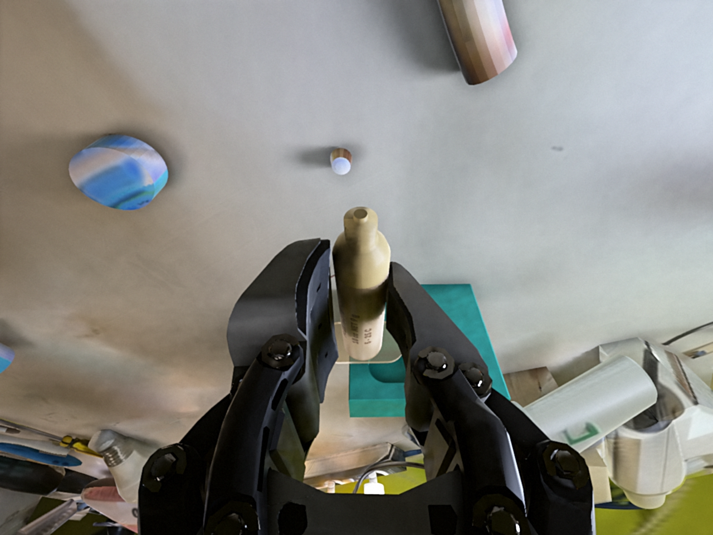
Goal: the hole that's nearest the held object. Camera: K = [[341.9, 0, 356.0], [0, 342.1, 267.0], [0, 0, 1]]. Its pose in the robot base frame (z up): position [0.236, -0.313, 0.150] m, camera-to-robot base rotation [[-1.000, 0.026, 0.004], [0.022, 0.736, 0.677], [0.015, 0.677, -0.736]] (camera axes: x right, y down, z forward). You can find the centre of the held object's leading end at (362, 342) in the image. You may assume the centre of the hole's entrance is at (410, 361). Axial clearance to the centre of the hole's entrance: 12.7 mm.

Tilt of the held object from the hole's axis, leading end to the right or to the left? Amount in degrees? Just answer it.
1° left
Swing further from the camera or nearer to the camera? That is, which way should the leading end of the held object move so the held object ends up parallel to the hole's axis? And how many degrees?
12° nearer
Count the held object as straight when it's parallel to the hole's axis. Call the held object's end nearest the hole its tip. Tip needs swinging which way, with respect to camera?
Toward the camera.
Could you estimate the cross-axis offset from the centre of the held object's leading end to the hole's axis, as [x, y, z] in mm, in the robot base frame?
[-23.6, 0.0, 2.8]
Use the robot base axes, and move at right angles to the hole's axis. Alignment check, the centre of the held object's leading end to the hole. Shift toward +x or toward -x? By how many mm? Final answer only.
24 mm -x
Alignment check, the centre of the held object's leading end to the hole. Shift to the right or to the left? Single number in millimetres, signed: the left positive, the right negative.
-24
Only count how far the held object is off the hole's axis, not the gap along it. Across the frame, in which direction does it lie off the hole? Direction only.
left
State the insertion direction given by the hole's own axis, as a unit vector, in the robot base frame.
[0.00, 1.00, 0.00]
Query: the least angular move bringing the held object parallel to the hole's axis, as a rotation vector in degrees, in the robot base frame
[12, 0, 0]
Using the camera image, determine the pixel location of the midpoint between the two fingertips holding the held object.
(361, 265)
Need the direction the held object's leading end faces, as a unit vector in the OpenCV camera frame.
[0.02, 0.58, 0.81]
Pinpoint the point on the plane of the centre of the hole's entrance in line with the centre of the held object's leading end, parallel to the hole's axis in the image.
(362, 357)
